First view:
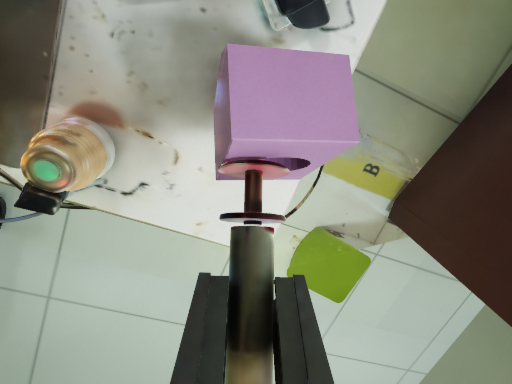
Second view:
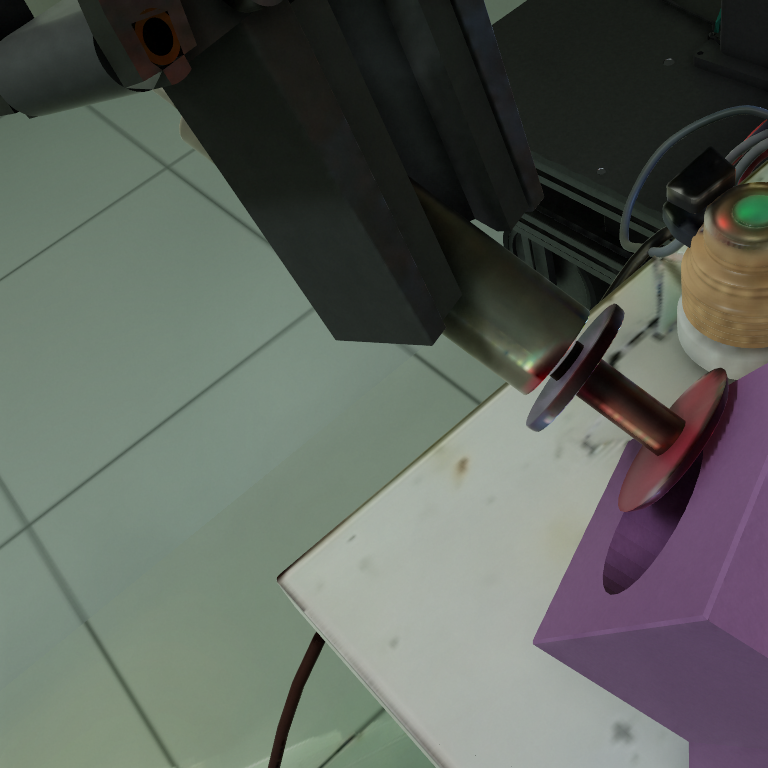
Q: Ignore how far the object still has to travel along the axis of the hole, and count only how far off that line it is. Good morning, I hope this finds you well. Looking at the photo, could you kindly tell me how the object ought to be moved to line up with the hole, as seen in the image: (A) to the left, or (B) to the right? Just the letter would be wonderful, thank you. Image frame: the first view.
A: B

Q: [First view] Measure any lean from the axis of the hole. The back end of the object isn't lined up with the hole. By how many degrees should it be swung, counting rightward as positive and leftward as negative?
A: +5°

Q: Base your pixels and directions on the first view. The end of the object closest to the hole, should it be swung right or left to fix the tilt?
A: It should be swung left.

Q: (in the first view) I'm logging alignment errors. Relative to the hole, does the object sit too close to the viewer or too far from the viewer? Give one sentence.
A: It sits too close to the viewer.

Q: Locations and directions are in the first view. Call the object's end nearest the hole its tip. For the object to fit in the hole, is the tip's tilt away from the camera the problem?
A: Yes

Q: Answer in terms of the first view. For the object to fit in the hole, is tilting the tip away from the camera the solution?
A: No

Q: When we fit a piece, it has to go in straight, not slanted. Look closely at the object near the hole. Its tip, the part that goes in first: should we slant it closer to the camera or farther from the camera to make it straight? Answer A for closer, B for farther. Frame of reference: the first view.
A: A
